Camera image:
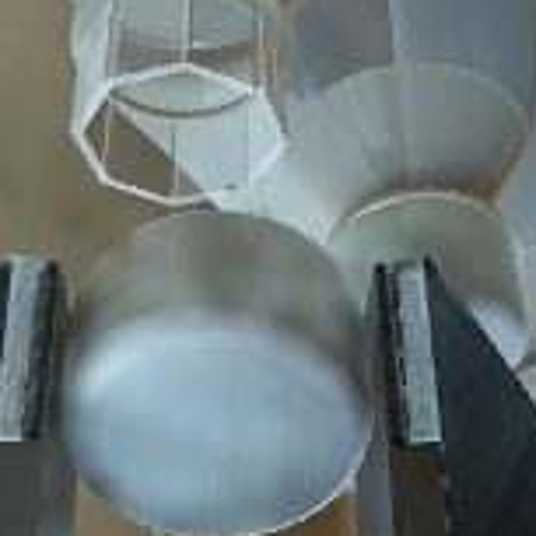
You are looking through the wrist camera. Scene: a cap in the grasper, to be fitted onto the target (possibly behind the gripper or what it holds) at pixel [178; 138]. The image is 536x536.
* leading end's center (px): x=217, y=330
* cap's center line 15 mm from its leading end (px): x=216, y=421
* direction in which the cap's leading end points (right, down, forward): [0.01, -0.50, 0.87]
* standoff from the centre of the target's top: 28 mm
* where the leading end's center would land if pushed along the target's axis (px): x=220, y=139
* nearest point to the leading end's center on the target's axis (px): x=170, y=329

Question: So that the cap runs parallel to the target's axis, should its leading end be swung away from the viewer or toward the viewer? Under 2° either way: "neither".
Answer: toward

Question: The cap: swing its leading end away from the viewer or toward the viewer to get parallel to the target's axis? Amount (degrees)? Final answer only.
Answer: toward, 19°
